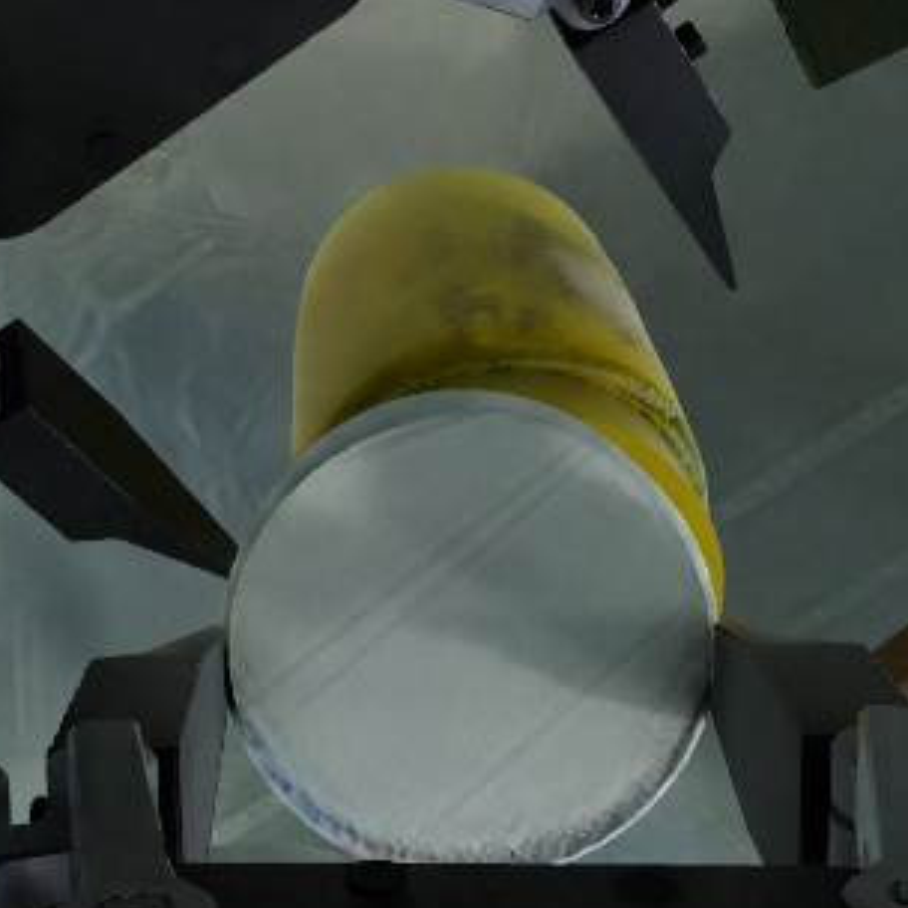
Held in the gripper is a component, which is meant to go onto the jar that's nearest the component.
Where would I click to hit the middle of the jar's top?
[516, 598]
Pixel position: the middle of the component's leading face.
[462, 611]
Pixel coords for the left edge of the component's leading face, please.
[239, 646]
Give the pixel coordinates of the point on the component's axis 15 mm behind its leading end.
[467, 650]
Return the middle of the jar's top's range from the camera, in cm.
24.8 cm
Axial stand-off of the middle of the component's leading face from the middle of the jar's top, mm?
7.1 mm
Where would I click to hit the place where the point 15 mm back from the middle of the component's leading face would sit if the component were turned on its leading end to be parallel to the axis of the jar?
[471, 676]
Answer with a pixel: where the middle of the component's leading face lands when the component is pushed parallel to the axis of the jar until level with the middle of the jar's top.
[458, 583]
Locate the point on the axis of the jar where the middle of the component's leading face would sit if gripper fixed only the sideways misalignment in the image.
[521, 626]
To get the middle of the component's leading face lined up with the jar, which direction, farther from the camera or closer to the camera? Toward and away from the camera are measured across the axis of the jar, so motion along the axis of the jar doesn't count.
Farther
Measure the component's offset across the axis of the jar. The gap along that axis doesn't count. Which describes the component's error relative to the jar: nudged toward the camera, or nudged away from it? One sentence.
It's nudged toward the camera.
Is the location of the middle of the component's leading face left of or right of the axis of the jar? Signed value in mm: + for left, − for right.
7.0
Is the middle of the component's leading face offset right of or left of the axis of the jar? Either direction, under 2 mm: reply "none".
Left
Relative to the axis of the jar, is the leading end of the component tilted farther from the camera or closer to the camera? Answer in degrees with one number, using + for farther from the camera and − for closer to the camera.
13
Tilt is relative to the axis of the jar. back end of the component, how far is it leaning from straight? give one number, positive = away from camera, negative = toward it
-13°
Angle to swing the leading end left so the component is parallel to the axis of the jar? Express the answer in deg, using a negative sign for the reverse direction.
0
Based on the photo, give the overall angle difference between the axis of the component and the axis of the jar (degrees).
13°
